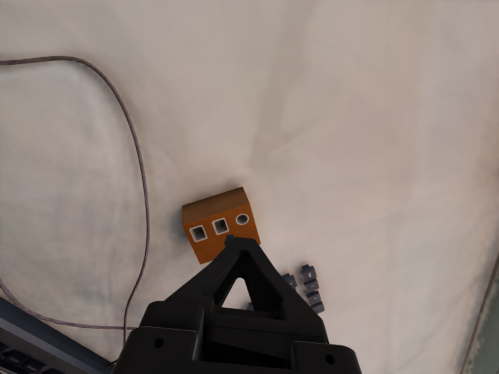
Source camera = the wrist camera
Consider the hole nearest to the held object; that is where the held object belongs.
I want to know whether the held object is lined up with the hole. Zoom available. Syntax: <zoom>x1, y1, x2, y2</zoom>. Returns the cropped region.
<zoom>190, 180, 290, 280</zoom>
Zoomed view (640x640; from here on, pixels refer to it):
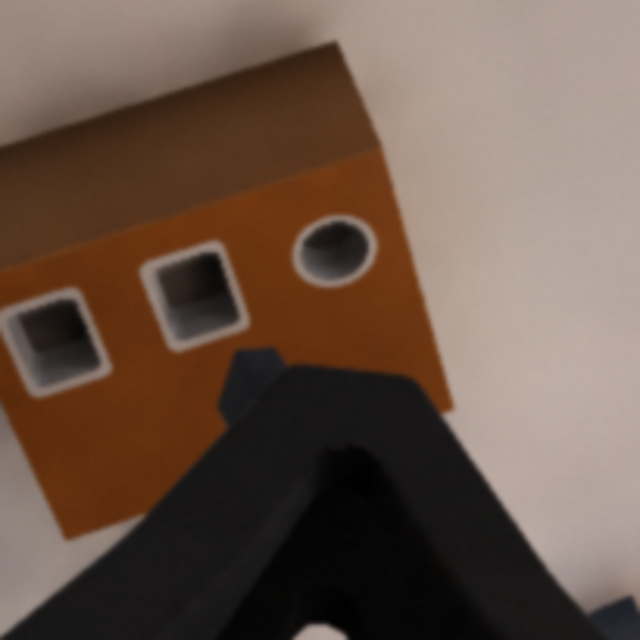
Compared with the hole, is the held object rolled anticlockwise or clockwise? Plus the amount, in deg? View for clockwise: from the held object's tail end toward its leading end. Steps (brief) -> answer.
Across its leading end, its midline runs from (225, 380) to (268, 377)
Matched to the hole, that would run from (224, 390) to (269, 367)
So it's rolled about 31° clockwise
Final answer: clockwise, 31 deg
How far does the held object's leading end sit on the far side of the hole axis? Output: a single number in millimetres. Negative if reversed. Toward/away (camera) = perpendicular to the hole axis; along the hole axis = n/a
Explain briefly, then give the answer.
Leading end at (247, 379), hole at (195, 297)
Gap along the axis ≈ 20.2 mm
Pushed straight in, it lands at (223, 274)
Its miss has a component of 15.9 px nearer to the camera
Scale that way ≈ 6.61 px/mm
Offset = 15.9 / 6.61 = 2.4 mm
Final answer: -2.4
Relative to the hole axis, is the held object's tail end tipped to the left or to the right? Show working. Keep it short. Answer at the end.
Leading end at (247, 379)
10 mm back along its center line: (283, 439)
If it were straight, that would be at (260, 439)
The difference has a component of 22.0 px to the right
At about 9.46 px/mm, that's 22.0 / 9.46 = 2.3 mm
Its tail end leans asin(2.3 / 10) = 13° that way, so its leading end points to the left
Final answer: right
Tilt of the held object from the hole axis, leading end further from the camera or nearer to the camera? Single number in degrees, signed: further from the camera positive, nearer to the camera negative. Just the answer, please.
-6
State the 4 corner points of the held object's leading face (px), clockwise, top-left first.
(235, 349), (279, 347), (258, 407), (215, 411)
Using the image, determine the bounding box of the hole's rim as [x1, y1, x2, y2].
[147, 249, 242, 343]
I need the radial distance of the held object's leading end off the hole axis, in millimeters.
4.5 mm
